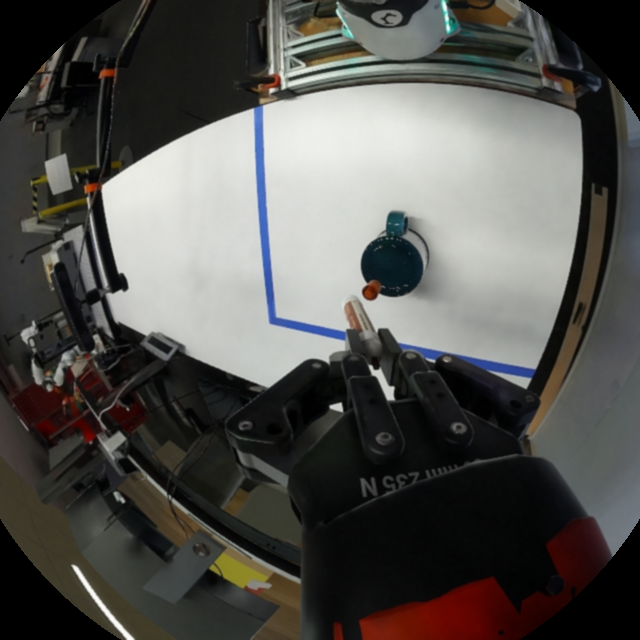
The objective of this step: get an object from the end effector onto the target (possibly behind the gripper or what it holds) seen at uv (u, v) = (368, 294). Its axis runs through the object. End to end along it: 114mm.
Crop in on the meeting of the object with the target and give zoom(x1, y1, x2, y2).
zoom(300, 240, 400, 340)
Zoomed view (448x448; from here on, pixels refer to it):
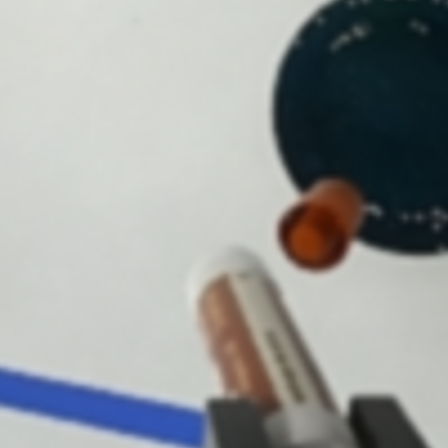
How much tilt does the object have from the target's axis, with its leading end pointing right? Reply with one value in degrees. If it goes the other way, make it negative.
-26
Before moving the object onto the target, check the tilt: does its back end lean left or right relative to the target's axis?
right
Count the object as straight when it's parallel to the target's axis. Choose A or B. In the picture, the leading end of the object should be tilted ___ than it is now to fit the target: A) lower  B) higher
B
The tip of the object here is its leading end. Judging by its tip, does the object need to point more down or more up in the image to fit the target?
up
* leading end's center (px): (229, 285)
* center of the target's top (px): (306, 245)
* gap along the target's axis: 33.9 mm
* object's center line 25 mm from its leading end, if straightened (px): (186, 335)
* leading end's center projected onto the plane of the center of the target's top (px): (276, 230)
